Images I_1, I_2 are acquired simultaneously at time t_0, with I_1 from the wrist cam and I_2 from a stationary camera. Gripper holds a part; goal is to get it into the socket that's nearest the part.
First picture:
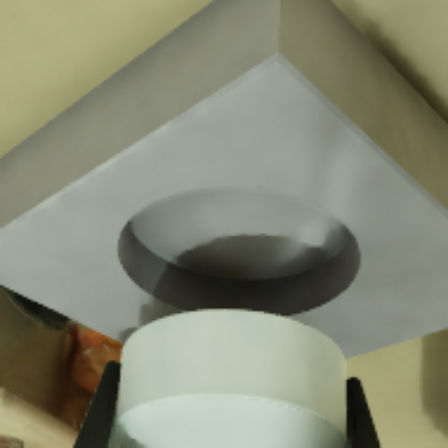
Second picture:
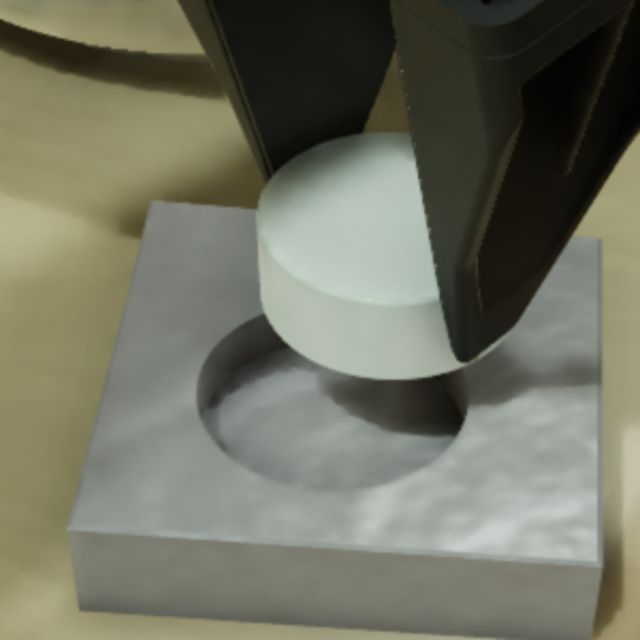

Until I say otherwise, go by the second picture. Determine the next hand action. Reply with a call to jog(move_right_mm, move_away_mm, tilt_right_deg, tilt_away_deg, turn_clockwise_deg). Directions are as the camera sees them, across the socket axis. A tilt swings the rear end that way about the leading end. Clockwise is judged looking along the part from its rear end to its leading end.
jog(-9.7, -9.1, 1, 0, 0)
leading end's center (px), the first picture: (232, 364)
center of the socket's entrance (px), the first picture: (238, 262)
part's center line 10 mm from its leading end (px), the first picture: (230, 410)
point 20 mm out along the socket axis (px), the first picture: (232, 355)
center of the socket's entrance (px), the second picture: (333, 391)
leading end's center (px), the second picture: (392, 290)
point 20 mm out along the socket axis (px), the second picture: (334, 304)
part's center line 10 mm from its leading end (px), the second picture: (392, 244)
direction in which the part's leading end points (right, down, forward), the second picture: [-0.09, 0.66, 0.74]
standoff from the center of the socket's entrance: 15.6 mm
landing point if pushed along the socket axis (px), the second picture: (390, 356)
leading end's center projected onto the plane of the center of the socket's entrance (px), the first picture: (237, 296)
